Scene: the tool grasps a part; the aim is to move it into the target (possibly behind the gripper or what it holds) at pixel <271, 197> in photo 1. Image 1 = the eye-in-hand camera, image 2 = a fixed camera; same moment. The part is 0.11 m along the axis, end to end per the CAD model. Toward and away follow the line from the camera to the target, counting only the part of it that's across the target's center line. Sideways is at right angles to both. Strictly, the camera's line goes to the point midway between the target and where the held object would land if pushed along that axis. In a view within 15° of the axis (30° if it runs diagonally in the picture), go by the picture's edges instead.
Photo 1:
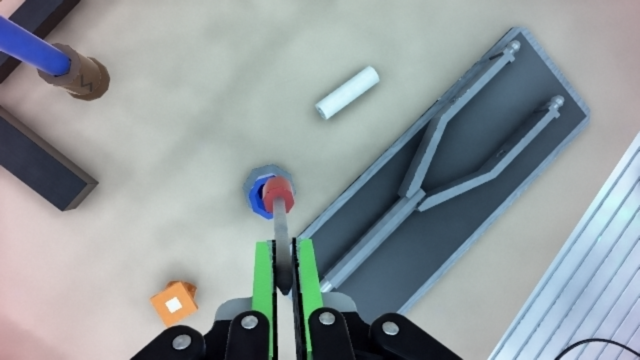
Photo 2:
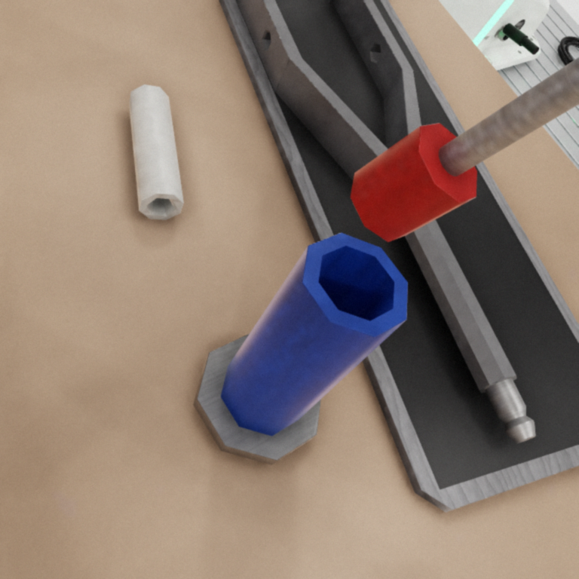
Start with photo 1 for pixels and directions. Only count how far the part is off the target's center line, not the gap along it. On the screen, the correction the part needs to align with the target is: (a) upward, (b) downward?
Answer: (b) downward

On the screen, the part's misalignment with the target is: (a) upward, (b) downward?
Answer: (a) upward

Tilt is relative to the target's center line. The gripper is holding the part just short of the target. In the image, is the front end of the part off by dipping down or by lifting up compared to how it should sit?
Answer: up

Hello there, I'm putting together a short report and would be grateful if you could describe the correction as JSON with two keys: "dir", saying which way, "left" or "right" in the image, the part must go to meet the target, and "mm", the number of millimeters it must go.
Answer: {"dir": "left", "mm": 4}
